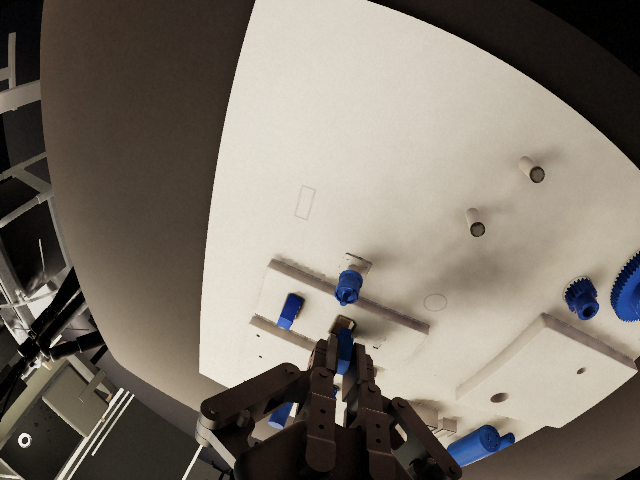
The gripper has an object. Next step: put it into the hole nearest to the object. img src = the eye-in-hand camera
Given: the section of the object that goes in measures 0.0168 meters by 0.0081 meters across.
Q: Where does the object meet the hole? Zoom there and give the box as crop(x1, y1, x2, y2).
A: crop(280, 300, 380, 400)
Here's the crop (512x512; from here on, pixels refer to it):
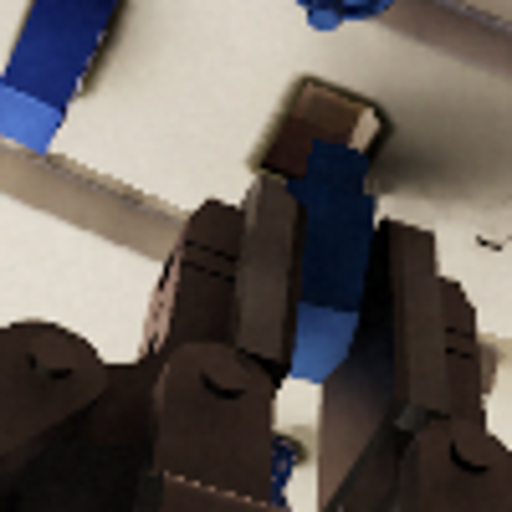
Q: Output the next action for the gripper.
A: Swing the object's tail end 3.6° to the left and 6.0° nearer to the camera, pivoting on its leading end. Twist it 13.3° clockwise, as seen from its tail end. Move the object 2.9 mm to the left and 2.8 mm nearer to the camera. Then slide it straight in.
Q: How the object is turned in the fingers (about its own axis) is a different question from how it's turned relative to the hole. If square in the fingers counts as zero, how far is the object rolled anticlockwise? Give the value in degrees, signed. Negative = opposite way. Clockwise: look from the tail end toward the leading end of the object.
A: 13.7
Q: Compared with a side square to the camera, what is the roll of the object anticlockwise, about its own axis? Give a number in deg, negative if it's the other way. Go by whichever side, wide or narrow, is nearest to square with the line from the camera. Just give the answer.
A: -1.3
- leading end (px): (333, 177)
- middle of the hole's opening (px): (321, 142)
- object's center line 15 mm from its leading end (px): (314, 271)
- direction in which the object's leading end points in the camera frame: [0.21, -0.61, 0.76]
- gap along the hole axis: 3.0 mm
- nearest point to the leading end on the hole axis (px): (316, 159)
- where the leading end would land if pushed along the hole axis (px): (338, 161)
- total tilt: 7.0°
